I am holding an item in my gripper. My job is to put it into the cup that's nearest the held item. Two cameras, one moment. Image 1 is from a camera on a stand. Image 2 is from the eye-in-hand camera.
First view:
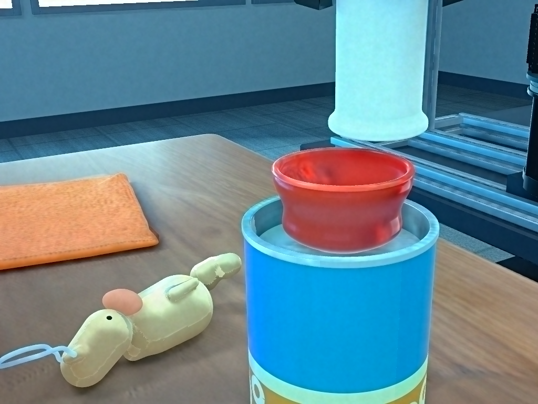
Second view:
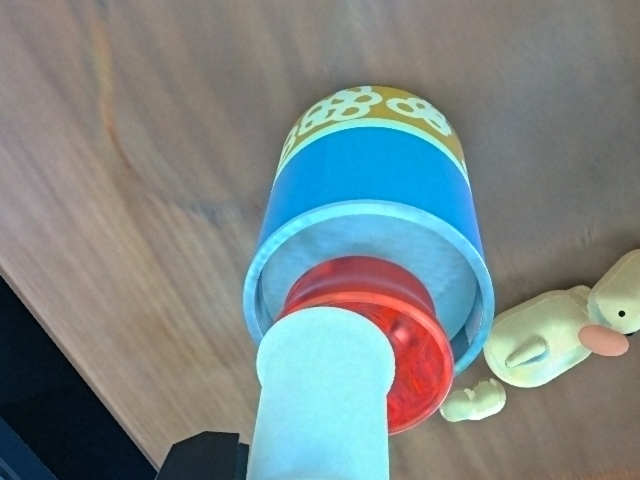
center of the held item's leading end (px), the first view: (377, 126)
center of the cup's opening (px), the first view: (342, 164)
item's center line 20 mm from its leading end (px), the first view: (379, 58)
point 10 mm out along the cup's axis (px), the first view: (342, 135)
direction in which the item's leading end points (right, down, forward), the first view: [0.04, 0.91, 0.41]
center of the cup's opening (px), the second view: (356, 372)
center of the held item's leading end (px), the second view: (325, 362)
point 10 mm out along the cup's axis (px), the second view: (355, 402)
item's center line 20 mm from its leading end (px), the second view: (321, 428)
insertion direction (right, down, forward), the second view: [0.07, -0.54, 0.84]
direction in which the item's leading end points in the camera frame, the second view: [0.05, -0.48, 0.88]
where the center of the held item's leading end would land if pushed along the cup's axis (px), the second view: (330, 312)
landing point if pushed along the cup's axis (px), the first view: (375, 180)
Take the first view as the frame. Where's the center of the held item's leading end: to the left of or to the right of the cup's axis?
right
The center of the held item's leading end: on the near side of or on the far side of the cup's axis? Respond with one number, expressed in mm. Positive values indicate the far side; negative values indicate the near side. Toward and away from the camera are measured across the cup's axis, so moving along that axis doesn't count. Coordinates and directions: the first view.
-16.2
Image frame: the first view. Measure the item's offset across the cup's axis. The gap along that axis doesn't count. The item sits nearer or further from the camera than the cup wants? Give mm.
Nearer, 16.2 mm.
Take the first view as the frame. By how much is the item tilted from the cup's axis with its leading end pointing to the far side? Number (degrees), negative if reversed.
4.5
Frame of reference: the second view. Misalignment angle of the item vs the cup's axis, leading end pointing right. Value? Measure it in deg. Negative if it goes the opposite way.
-1.4
